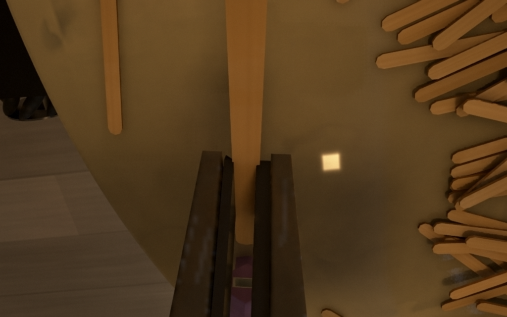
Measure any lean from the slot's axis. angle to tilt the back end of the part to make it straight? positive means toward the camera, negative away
-5°
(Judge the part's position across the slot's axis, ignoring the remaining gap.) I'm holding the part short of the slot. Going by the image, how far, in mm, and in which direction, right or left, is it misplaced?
0.6 mm, left
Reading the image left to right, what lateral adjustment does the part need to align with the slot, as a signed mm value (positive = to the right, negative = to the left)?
+0.6 mm
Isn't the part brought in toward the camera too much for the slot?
No
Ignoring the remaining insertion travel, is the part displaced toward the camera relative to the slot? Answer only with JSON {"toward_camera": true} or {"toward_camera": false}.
{"toward_camera": false}
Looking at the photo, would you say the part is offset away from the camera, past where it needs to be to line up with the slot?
Yes
